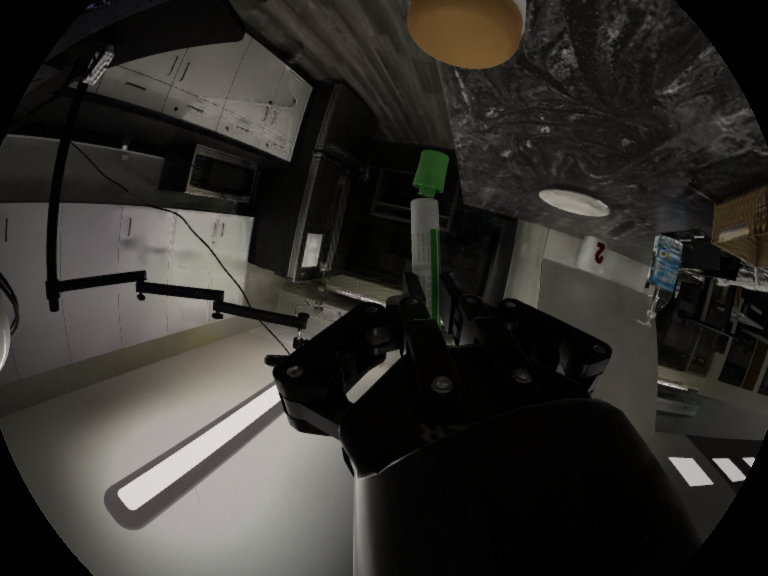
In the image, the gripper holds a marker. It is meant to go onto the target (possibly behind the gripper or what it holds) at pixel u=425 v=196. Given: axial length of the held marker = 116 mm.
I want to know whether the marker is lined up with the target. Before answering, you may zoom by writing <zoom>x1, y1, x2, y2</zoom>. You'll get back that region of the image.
<zoom>370, 170, 470, 270</zoom>
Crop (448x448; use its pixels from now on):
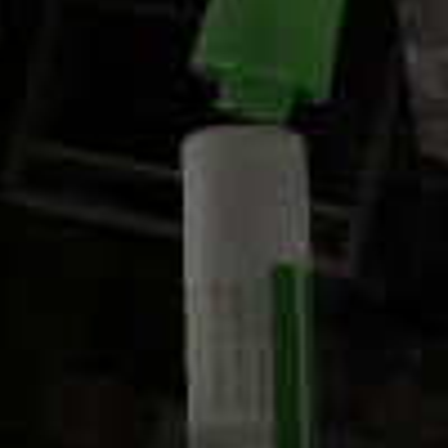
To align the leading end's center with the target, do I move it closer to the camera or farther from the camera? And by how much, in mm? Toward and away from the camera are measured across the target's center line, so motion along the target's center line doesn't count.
Hard to tell from this view: somewhere between 12.0 mm closer and 4.0 mm farther. I'd look again from closer, or from another side.
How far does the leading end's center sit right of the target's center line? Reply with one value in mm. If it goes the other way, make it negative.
-0.2
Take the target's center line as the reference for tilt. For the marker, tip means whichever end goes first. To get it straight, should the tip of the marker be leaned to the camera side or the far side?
Lean it 8° to the camera side.
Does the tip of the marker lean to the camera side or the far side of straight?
It leans to the far side, by 8°.
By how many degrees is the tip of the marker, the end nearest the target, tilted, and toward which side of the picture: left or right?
15° to the left
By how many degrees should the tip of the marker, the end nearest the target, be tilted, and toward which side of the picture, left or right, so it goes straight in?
15° to the right
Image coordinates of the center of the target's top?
(250, 116)
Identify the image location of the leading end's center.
(243, 140)
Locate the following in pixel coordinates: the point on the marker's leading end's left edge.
(181, 140)
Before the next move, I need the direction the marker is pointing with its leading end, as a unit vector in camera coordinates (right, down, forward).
[-0.02, -1.00, -0.03]
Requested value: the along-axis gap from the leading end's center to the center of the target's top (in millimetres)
2.5
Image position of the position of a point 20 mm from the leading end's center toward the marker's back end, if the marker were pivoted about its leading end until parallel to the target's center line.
(210, 279)
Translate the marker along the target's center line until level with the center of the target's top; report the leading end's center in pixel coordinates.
(247, 123)
